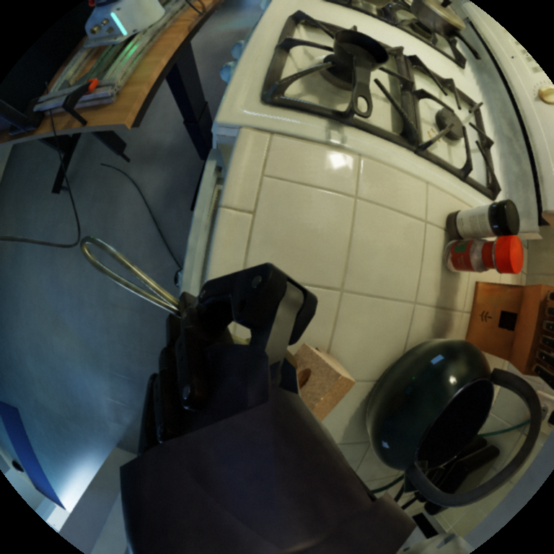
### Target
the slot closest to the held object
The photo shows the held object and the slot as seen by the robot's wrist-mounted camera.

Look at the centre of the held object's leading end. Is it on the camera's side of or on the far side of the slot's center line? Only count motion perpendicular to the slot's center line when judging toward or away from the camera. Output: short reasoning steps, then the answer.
Leading end at x=295, y=372, slot at x=297, y=382
Gap along the axis ≈ 5.5 mm
Pushed straight in, it lands at x=298, y=373
Its miss has a component of 2.4 px away from the camera
Scale that way ≈ 0.91 px/mm
Offset = 2.4 / 0.91 = 2.6 mm
Answer: far side

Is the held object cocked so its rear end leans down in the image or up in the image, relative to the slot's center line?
up

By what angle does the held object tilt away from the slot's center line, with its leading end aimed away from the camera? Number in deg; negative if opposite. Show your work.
If it were straight, the held object would be seen about 35° from end-on
It's seen about 55° from end-on
Its rear end leans 55 - 35 = 20° away from the camera, so its leading end points towards the camera
Answer: -20

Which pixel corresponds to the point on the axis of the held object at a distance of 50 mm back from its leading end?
x=249, y=349

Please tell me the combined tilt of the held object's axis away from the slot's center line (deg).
20°
